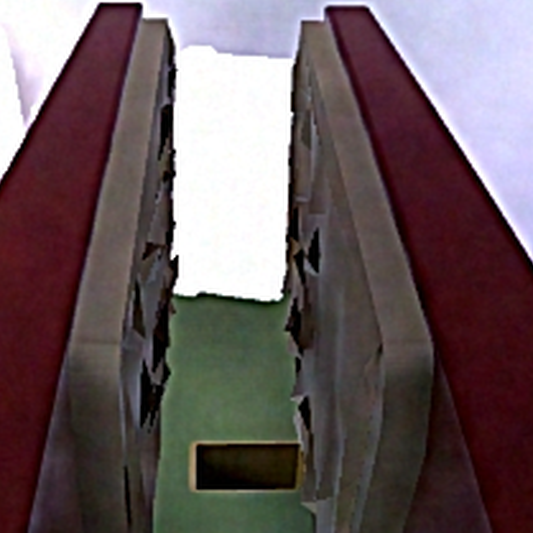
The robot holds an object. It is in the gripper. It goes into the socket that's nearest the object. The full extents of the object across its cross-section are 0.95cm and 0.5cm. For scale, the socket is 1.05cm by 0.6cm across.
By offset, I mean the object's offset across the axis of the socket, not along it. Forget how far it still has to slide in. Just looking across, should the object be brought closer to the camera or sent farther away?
closer
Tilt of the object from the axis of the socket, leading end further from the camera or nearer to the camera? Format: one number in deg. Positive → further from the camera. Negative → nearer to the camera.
-12
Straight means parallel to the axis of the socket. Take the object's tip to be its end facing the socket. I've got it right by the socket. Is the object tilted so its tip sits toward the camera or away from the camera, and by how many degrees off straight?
Tip toward the camera, 12°
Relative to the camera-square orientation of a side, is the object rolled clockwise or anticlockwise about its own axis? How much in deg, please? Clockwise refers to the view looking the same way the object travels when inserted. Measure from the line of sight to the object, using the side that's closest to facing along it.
14° clockwise
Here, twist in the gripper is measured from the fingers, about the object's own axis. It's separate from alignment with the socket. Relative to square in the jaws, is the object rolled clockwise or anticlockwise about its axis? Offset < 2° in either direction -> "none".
Clockwise
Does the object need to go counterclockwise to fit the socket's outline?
Yes
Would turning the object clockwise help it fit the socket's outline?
No.
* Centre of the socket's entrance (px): (249, 466)
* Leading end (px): (230, 289)
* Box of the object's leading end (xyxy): [168, 269, 290, 309]
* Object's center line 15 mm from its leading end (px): (235, 122)
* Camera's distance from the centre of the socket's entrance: 8.9 cm
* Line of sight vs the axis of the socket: 40°
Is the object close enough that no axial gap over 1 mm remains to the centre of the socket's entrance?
No
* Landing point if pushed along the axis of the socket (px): (226, 441)
